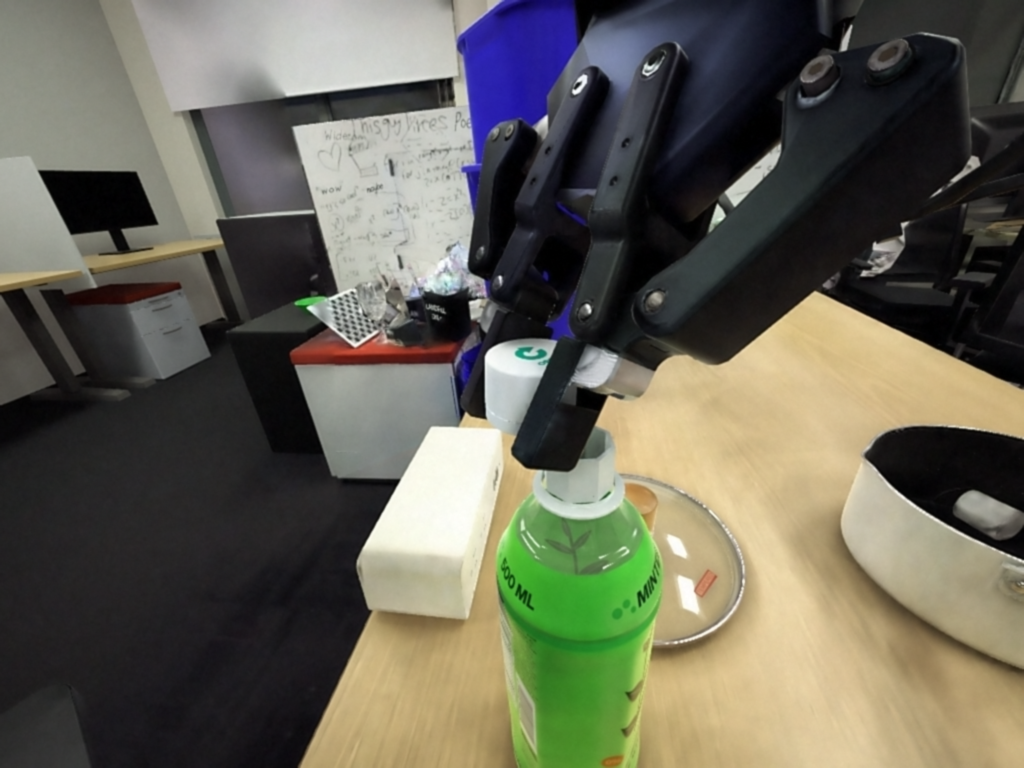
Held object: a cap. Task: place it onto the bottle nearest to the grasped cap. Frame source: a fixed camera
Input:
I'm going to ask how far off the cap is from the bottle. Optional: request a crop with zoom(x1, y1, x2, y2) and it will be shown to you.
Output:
zoom(380, 270, 650, 540)
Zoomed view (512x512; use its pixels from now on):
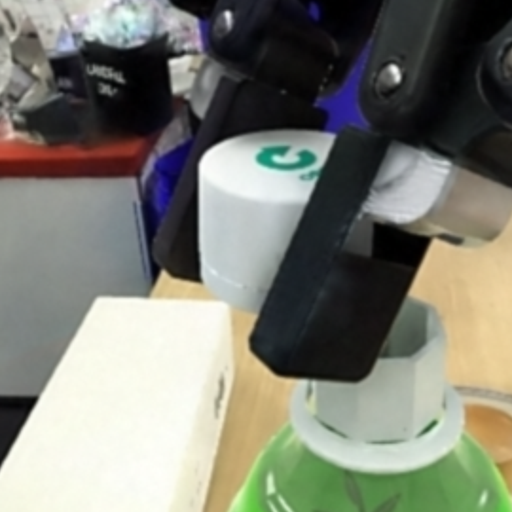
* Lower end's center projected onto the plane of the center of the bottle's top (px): (290, 329)

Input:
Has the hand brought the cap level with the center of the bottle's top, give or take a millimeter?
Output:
No
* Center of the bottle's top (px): (376, 323)

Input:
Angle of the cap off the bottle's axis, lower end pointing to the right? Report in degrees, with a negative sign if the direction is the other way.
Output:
-3
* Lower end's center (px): (287, 271)

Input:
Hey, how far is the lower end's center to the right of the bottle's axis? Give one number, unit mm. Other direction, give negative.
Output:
-15.3
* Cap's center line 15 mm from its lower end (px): (289, 191)

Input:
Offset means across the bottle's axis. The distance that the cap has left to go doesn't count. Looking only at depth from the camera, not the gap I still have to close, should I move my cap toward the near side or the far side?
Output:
Toward the far side.

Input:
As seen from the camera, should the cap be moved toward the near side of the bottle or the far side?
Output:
far

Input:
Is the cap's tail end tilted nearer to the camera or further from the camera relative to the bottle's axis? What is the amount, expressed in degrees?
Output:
0 deg
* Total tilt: 3 deg
